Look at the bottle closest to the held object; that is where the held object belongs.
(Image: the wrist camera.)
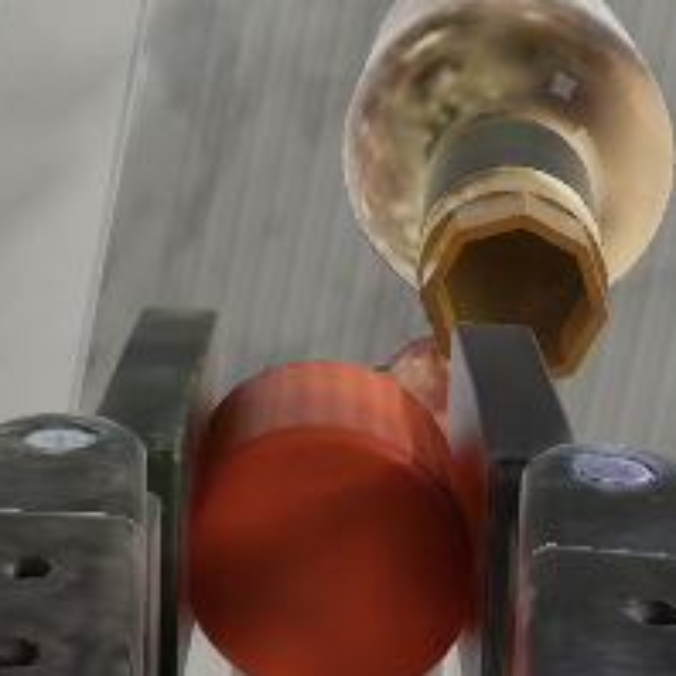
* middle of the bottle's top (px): x=513, y=303
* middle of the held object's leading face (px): x=324, y=483
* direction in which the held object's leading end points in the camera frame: [0.07, -0.14, 0.99]
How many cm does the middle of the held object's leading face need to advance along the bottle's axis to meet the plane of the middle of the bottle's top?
Unclear when looking along the axis: probably 2.6 to 4.6 cm. A side view would settle it.
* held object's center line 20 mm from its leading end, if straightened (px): x=300, y=576
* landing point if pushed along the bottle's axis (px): x=352, y=373
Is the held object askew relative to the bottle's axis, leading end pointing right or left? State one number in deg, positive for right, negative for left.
-6
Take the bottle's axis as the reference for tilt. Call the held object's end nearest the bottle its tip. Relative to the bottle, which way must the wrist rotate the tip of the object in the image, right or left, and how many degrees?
Right, 6 degrees
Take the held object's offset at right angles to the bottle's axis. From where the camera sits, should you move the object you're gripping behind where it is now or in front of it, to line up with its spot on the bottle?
In front
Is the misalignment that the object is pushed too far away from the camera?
Yes
